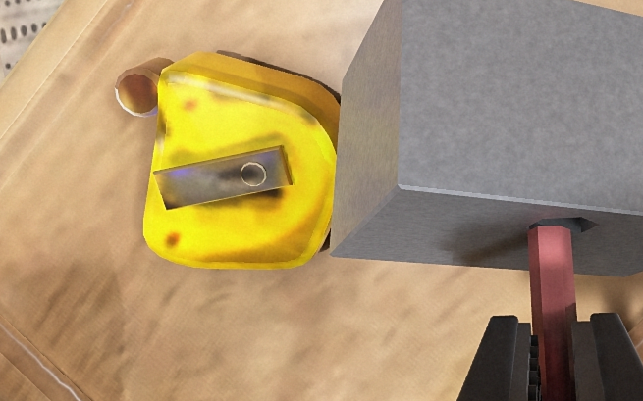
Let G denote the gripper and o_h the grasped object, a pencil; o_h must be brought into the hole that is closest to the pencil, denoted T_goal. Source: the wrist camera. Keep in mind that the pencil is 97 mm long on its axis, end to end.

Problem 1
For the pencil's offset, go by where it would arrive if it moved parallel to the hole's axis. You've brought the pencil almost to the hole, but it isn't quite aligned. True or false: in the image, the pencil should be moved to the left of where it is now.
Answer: False
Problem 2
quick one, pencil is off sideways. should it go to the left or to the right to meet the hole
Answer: to the right
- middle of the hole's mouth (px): [562, 226]
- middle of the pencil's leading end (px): [548, 230]
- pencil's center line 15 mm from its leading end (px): [554, 319]
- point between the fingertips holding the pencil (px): [558, 388]
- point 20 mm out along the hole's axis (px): [573, 348]
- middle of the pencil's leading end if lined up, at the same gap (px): [562, 226]
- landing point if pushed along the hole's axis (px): [548, 230]
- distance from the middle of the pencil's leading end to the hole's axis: 3.3 mm
